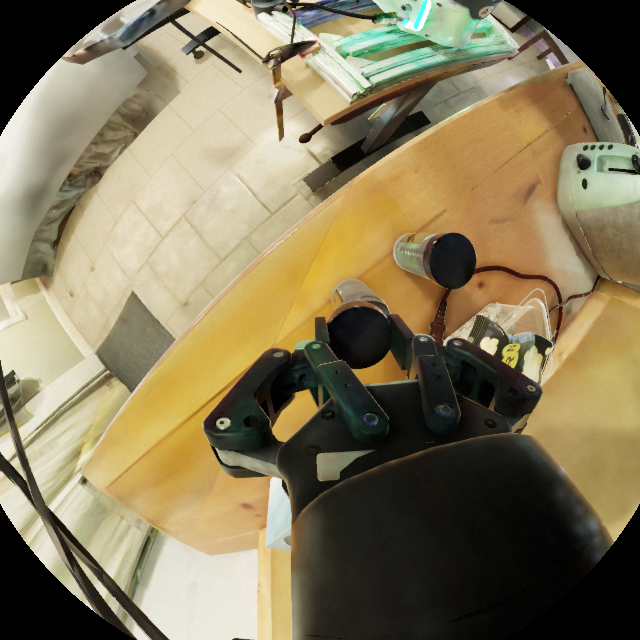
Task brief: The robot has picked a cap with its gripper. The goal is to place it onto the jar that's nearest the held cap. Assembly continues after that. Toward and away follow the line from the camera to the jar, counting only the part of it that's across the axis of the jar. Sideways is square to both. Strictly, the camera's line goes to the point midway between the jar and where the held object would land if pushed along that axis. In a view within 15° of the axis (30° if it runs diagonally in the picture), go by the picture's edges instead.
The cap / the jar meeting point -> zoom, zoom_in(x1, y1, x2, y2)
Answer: zoom_in(290, 280, 420, 410)
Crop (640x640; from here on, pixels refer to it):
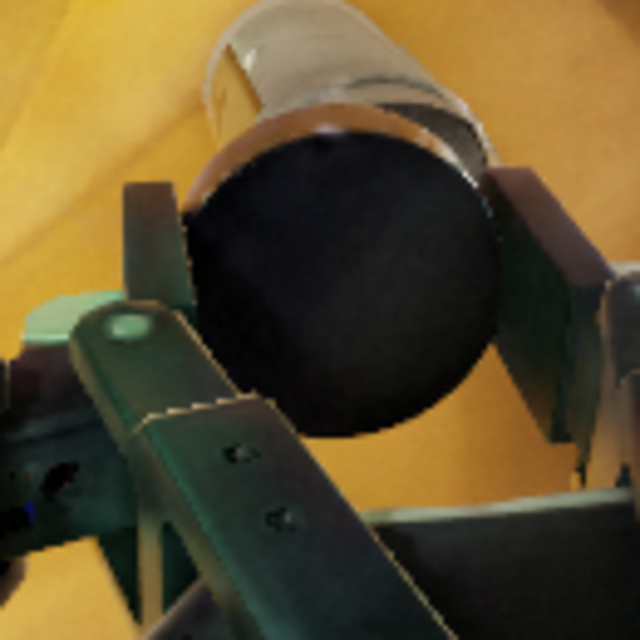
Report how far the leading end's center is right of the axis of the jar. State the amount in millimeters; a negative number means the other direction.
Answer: -10
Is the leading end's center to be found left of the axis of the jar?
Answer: Yes
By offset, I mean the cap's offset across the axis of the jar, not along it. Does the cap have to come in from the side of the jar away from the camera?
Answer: No
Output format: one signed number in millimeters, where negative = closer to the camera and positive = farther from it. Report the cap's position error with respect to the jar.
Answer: -7
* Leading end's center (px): (330, 256)
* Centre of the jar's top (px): (382, 209)
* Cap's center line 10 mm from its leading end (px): (340, 286)
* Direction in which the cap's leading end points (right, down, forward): [0.01, -0.35, 0.94]
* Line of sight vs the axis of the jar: 24°
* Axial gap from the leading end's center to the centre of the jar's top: 22 mm
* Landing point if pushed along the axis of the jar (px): (305, 205)
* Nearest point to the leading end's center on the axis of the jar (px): (416, 260)
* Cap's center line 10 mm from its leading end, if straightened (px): (344, 284)
